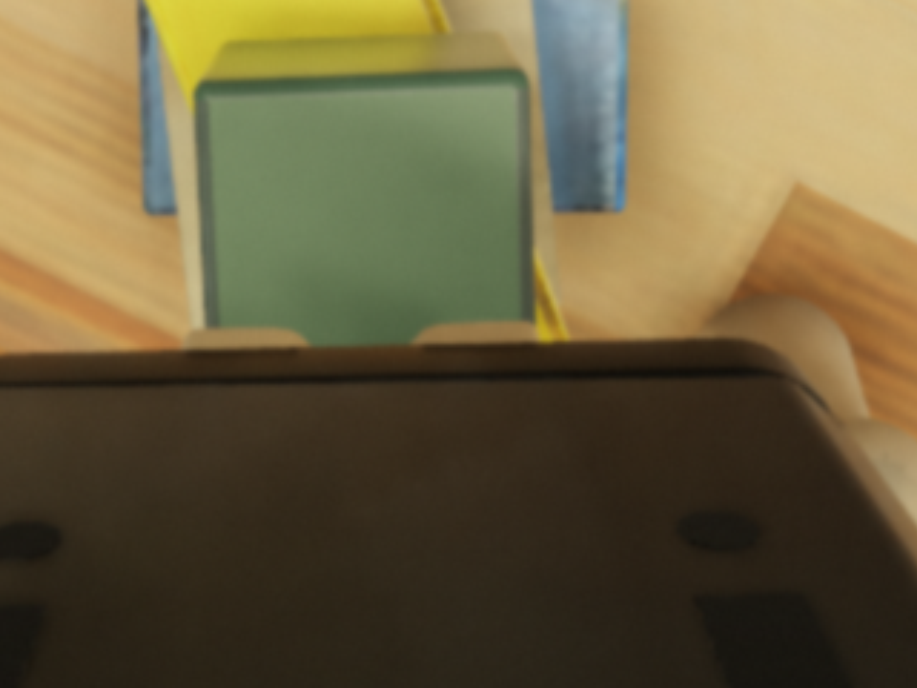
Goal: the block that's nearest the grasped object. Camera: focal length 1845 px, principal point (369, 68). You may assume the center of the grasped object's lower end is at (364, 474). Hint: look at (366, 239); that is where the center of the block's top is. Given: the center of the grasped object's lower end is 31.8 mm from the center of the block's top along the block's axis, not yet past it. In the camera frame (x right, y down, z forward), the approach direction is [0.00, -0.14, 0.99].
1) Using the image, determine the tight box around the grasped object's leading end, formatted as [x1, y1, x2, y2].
[182, 318, 538, 620]

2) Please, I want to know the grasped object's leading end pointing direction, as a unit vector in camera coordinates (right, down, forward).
[-0.01, -0.36, 0.93]

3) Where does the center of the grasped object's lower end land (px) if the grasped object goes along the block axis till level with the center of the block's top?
(366, 346)

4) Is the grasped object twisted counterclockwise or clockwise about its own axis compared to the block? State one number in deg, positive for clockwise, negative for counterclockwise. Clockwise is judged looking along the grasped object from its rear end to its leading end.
1

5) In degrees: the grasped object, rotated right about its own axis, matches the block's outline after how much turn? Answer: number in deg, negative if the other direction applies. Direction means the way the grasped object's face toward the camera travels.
-1

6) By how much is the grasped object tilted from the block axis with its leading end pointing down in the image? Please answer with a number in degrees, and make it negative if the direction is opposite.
-13

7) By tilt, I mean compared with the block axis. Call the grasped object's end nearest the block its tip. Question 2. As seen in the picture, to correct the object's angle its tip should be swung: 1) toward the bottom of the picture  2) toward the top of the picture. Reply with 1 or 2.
1

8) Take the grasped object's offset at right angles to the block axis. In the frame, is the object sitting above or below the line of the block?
Below

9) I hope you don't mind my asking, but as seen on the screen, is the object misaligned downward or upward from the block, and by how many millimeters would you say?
Downward, 9.7 mm
